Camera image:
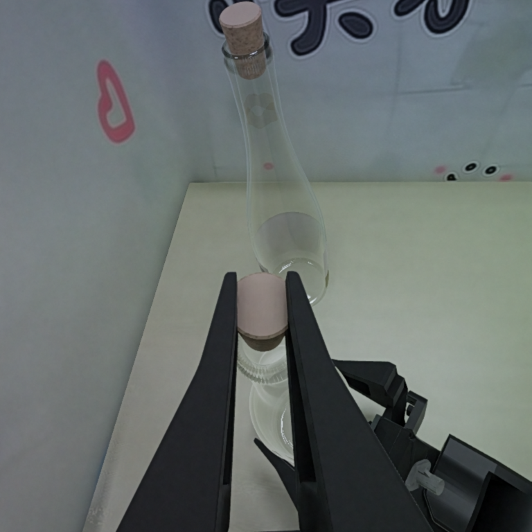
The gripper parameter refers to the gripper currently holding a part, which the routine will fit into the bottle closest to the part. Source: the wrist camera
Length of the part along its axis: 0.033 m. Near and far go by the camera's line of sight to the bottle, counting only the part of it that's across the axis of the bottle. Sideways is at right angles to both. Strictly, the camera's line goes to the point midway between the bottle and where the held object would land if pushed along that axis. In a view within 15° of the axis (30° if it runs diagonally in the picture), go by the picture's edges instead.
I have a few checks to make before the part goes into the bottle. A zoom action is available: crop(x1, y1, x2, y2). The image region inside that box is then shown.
crop(230, 260, 360, 390)
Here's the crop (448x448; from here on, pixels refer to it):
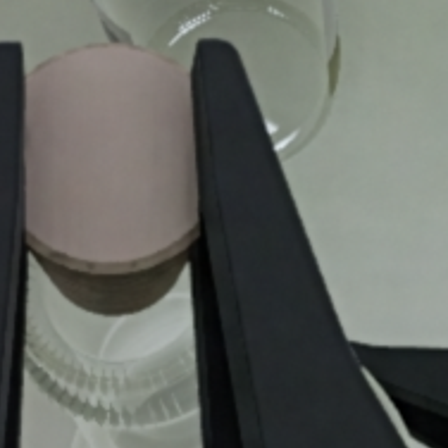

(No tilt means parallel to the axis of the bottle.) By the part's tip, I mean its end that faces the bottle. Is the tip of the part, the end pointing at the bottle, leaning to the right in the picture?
No

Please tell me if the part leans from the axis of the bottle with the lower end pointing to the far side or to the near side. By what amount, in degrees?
8° to the far side

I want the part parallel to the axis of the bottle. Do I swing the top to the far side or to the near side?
far side

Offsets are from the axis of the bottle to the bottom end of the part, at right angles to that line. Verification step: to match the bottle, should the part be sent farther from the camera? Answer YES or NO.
NO
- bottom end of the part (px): [114, 245]
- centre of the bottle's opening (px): [118, 267]
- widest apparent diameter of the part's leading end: 146 px
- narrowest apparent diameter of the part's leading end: 142 px
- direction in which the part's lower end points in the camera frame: [0.01, 0.42, 0.91]
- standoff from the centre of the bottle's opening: 2.2 mm
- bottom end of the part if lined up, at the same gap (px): [114, 261]
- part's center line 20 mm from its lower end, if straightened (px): [80, 180]
